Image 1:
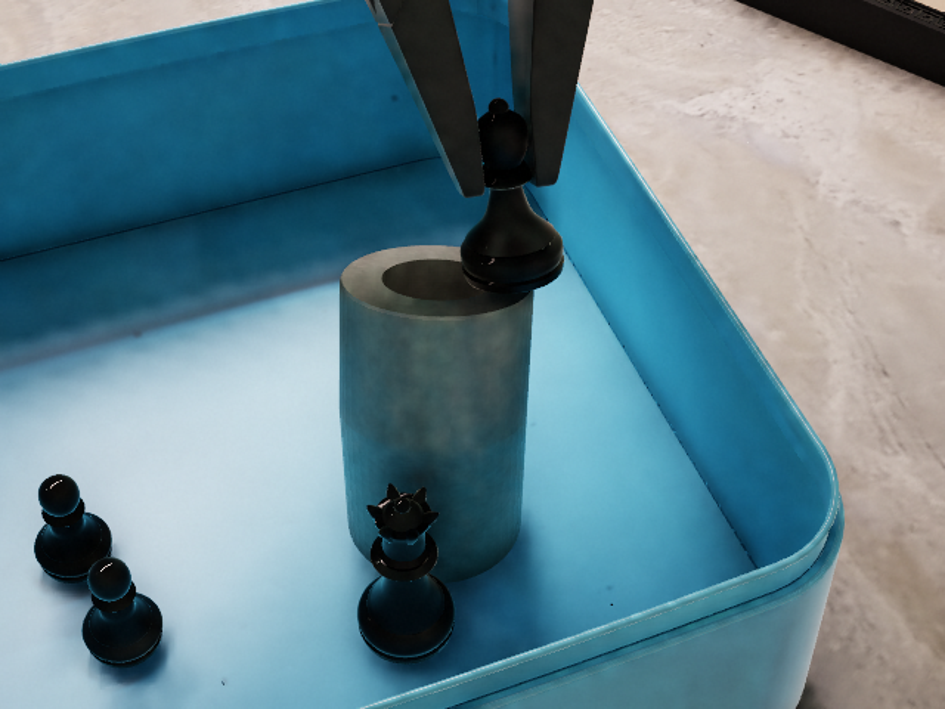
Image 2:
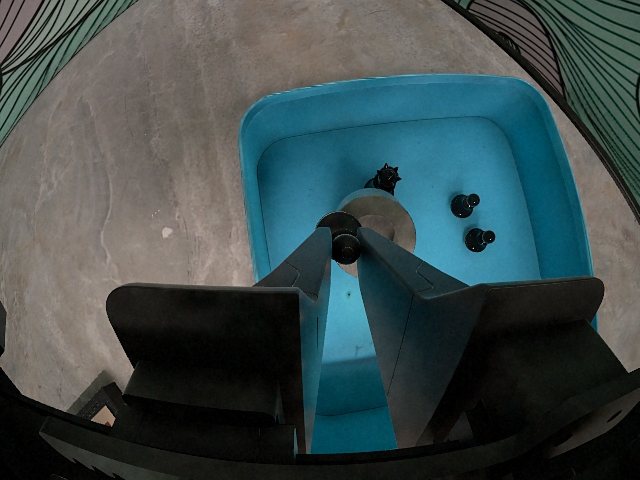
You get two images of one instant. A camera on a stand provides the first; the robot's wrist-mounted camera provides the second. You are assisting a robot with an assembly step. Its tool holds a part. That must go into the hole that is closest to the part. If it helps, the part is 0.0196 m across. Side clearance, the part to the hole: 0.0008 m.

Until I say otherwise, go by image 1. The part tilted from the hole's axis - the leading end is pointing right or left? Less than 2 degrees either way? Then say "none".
Right

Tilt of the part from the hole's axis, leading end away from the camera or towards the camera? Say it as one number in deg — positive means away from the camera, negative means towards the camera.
6
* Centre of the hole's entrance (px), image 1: (437, 279)
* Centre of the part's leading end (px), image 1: (513, 270)
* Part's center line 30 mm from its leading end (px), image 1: (500, 124)
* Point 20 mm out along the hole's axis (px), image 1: (440, 179)
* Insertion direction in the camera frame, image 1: [-0.04, 0.91, 0.41]
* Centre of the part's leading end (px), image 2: (338, 234)
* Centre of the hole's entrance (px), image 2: (372, 239)
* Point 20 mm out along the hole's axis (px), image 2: (374, 254)
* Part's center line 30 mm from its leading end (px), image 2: (346, 250)
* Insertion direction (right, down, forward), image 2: [0.12, -0.27, 0.96]
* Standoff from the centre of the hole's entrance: 2.3 mm
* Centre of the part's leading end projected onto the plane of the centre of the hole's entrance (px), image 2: (338, 232)
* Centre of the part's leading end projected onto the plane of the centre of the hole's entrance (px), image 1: (513, 281)

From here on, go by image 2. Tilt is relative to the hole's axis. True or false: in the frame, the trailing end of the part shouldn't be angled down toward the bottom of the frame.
False

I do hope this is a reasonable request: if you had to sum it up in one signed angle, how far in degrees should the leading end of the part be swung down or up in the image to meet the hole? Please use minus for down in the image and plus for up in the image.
+4°
